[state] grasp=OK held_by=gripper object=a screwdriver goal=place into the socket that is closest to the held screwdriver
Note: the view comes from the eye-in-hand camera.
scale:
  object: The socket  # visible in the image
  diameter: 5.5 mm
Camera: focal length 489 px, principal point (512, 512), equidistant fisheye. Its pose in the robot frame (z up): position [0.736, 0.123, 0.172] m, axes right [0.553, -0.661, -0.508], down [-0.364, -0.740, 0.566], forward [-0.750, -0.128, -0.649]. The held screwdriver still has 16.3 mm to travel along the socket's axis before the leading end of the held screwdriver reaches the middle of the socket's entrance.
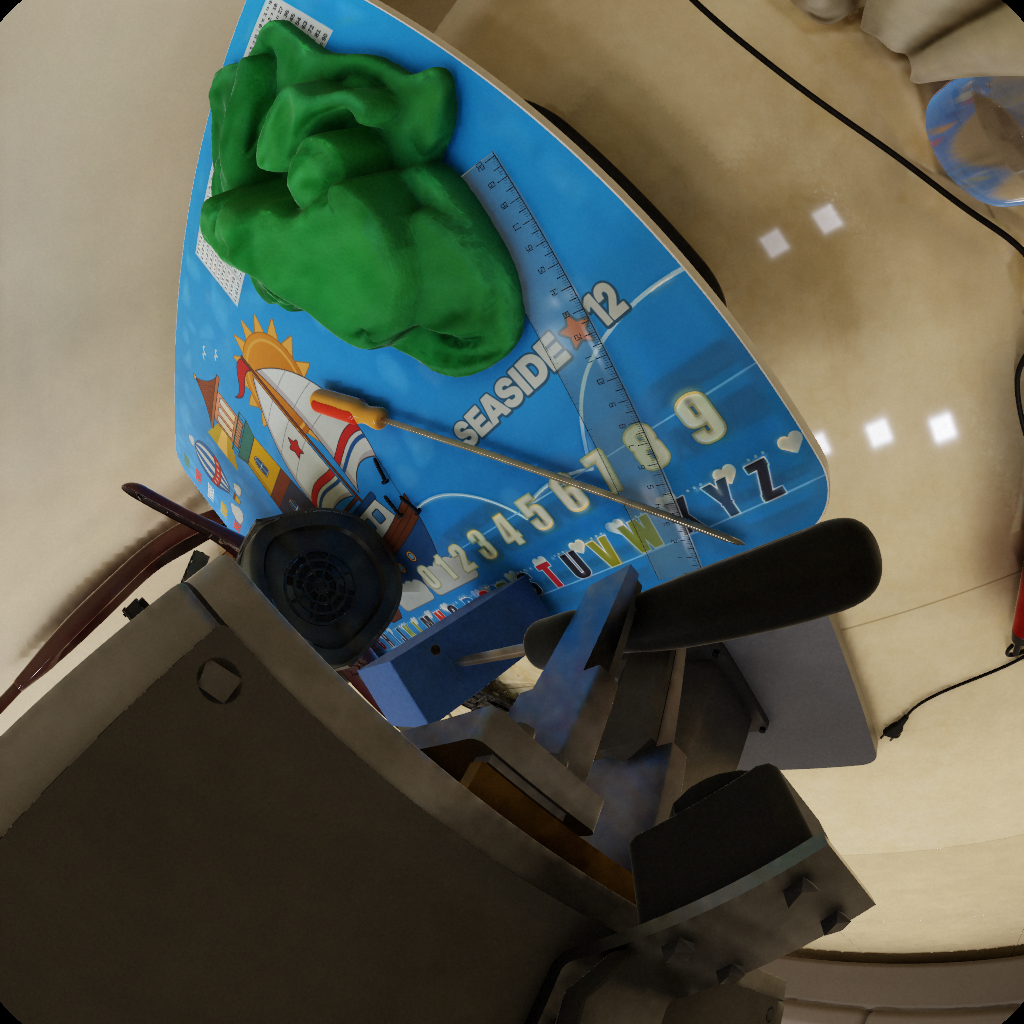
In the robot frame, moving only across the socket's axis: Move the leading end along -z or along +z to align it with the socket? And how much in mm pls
5.1 mm -z
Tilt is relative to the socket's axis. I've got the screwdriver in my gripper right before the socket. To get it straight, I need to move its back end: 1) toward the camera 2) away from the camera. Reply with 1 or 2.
2
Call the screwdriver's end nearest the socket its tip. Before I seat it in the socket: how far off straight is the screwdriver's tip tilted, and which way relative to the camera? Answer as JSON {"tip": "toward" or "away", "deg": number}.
{"tip": "away", "deg": 2}
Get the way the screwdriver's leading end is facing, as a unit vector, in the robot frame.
[-1.00, 0.00, -0.05]
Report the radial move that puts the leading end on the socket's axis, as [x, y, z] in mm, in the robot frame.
[0.0, 6.9, -5.1]
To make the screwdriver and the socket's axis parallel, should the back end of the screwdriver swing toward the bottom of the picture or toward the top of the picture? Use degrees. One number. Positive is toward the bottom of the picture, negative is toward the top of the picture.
-1
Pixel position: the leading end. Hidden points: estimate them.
(453, 663)
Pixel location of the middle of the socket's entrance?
(435, 649)
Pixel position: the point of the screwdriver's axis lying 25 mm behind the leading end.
(478, 658)
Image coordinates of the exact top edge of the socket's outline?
(434, 644)
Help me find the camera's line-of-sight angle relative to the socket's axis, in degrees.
26
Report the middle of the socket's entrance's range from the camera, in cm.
25.2 cm
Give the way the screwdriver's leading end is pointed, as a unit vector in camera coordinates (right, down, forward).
[-0.53, 0.34, 0.78]
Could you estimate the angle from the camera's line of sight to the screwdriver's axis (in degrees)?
26
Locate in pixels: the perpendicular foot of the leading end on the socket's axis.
(449, 645)
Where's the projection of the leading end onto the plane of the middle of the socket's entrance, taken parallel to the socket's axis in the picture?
(439, 666)
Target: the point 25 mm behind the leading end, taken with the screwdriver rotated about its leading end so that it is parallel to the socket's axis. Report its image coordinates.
(479, 656)
